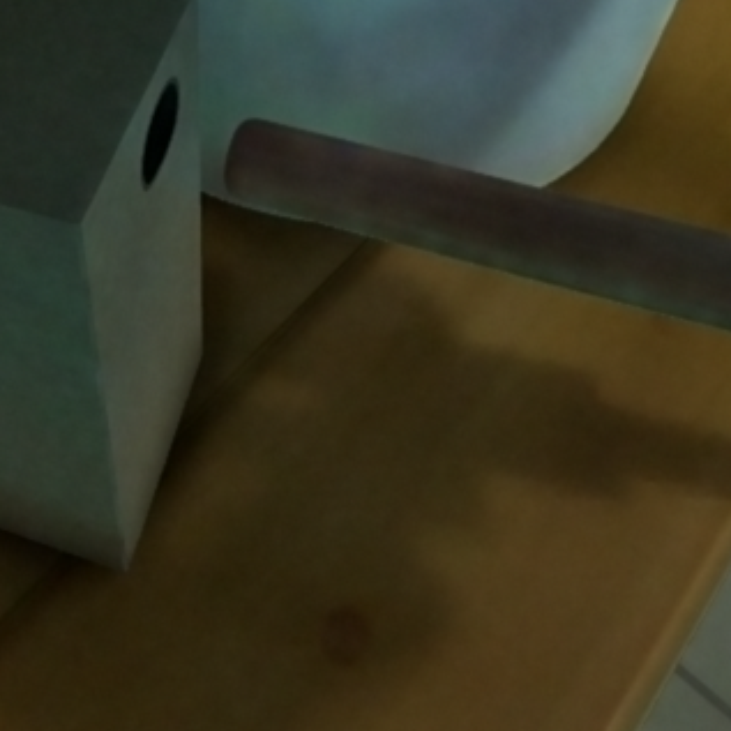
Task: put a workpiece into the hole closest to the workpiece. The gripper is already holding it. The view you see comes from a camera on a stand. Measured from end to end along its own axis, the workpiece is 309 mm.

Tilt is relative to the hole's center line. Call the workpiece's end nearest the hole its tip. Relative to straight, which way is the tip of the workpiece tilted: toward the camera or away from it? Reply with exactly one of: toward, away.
toward
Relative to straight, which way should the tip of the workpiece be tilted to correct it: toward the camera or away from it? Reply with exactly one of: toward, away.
away
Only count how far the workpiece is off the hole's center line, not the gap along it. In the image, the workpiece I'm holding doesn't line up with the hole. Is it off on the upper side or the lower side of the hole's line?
lower
